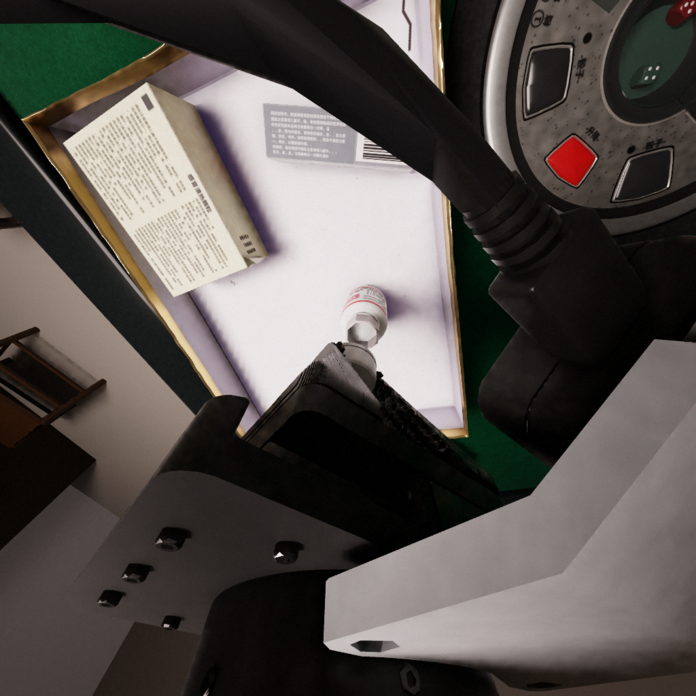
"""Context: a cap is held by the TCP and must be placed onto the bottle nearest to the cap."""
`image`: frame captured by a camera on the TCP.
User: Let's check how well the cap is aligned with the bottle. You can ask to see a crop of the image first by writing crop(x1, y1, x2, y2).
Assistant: crop(300, 280, 440, 420)
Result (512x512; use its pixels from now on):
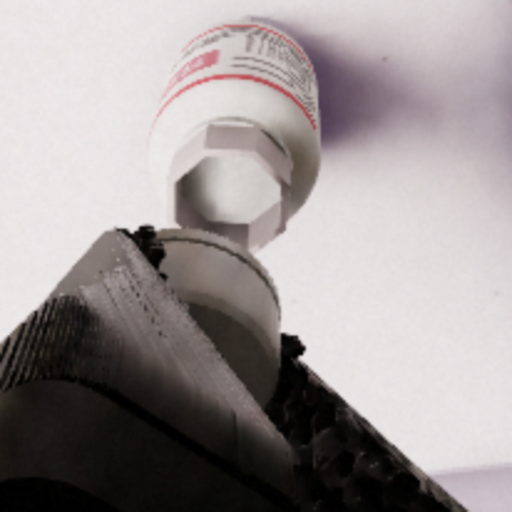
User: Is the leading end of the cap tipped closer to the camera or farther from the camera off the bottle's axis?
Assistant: Closer
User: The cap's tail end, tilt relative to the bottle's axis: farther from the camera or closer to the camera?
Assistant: Farther
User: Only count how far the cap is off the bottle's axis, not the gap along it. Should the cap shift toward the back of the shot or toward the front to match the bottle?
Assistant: Toward the back
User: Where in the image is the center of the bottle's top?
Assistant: (227, 204)
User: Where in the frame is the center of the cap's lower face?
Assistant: (182, 306)
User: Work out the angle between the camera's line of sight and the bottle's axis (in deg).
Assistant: 28.3
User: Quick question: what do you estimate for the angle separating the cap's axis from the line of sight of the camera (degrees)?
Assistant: 39.6
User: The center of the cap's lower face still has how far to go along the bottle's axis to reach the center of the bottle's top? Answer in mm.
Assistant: 38.0 mm
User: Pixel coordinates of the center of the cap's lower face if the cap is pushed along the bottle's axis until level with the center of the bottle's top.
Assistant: (202, 192)
